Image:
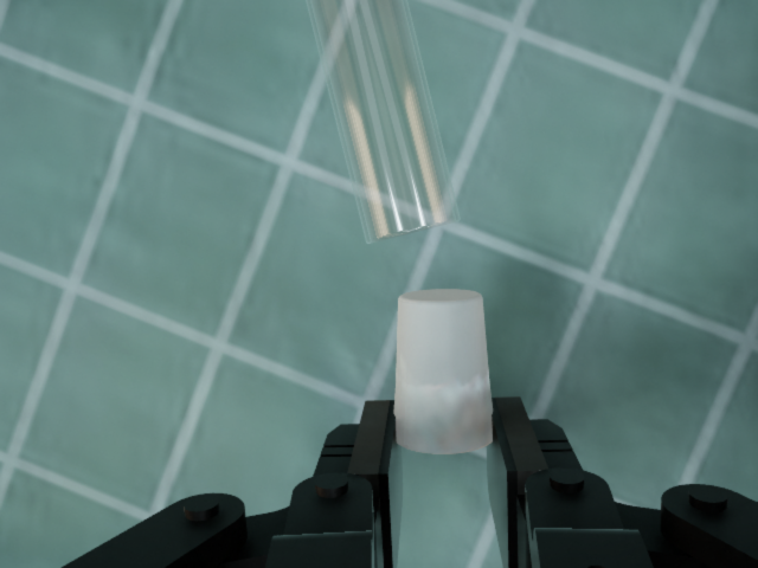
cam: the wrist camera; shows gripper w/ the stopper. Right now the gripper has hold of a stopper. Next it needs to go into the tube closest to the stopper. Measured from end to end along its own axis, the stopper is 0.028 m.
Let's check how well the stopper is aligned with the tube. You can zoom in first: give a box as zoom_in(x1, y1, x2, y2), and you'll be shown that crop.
zoom_in(300, 150, 630, 480)
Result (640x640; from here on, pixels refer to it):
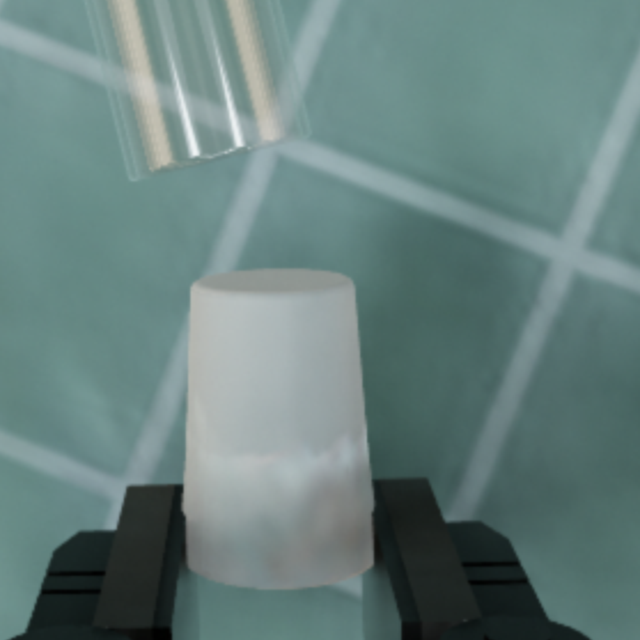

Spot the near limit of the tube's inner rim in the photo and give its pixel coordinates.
(219, 158)

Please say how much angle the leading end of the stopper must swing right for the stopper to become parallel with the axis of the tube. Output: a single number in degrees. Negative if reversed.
-12.1

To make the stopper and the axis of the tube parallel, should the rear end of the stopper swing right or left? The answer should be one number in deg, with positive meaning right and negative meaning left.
12.1

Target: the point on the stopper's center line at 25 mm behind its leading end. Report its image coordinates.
(278, 527)

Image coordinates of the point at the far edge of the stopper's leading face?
(269, 267)

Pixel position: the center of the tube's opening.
(220, 158)

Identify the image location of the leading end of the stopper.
(272, 279)

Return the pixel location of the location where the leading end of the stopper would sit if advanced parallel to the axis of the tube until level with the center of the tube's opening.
(240, 152)

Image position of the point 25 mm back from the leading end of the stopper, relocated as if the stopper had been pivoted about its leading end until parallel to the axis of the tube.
(332, 525)

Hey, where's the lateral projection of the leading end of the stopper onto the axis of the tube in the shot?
(248, 274)

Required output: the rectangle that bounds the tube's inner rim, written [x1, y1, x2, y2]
[137, 137, 304, 178]

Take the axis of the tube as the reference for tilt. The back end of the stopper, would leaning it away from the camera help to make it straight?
No

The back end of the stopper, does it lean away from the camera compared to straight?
Yes

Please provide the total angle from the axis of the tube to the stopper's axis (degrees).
12.7°
